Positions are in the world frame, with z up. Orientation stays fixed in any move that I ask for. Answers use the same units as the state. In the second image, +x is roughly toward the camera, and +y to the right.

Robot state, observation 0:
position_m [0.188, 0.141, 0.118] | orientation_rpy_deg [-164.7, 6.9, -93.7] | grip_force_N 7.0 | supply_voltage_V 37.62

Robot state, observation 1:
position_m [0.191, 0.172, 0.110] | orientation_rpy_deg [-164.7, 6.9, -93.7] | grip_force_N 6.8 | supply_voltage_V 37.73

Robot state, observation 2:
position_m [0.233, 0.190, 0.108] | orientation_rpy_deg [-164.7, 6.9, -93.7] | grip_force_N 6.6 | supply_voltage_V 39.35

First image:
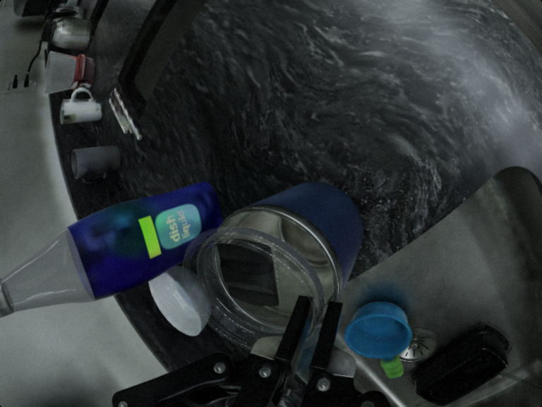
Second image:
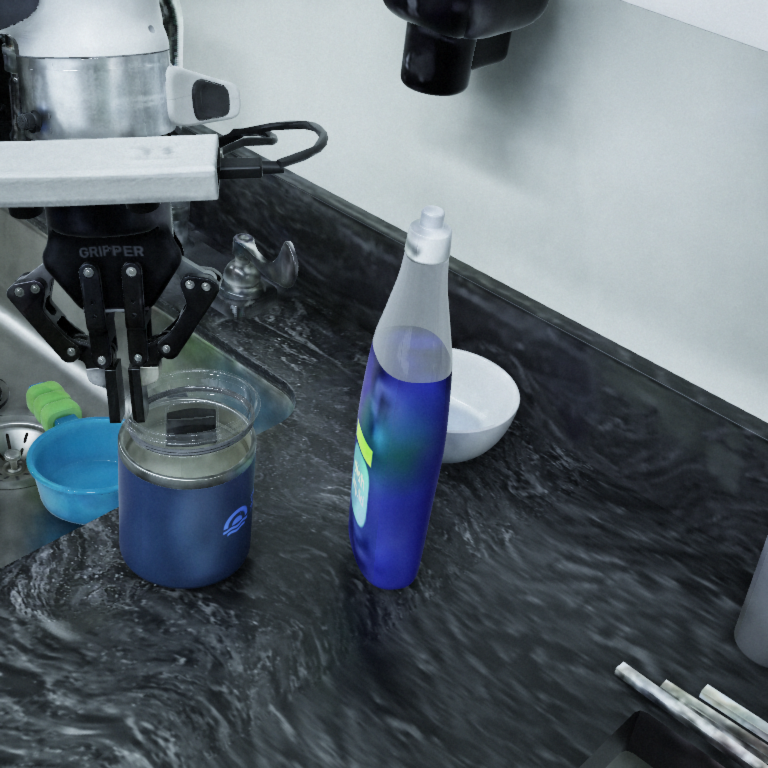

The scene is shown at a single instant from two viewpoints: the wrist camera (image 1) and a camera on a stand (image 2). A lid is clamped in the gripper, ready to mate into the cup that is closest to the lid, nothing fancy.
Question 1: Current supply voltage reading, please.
39.35 V
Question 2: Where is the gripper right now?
[0.233, 0.190, 0.108]
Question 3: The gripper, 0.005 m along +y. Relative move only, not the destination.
[0.000, 0.005, 0.000]
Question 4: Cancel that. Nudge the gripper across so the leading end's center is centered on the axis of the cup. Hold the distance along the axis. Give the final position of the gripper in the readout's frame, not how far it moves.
[0.236, 0.187, 0.108]
